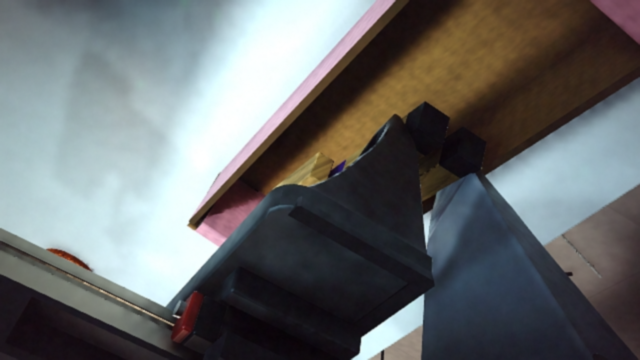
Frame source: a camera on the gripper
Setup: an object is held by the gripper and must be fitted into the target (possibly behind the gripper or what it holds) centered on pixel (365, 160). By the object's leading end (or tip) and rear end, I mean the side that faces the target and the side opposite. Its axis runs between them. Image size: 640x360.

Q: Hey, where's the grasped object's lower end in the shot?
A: (354, 188)

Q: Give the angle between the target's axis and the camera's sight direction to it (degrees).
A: 47°

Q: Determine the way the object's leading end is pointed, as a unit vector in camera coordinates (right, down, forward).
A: [0.29, -0.80, 0.53]

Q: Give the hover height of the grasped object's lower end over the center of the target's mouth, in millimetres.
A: 10.2 mm

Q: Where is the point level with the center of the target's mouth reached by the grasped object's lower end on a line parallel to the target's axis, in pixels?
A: (363, 165)

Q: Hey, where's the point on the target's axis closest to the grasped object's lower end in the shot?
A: (356, 183)

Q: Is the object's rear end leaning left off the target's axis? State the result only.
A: no

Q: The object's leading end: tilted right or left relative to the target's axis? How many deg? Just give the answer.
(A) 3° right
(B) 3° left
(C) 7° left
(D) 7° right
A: B

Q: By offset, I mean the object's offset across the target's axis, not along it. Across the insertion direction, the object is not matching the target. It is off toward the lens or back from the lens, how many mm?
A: Back from the lens, 2.4 mm.

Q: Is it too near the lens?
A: No

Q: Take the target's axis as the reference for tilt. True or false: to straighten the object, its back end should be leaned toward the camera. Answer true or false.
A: true

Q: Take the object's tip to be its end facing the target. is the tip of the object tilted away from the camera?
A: no

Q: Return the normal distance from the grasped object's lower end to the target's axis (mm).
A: 2.4 mm
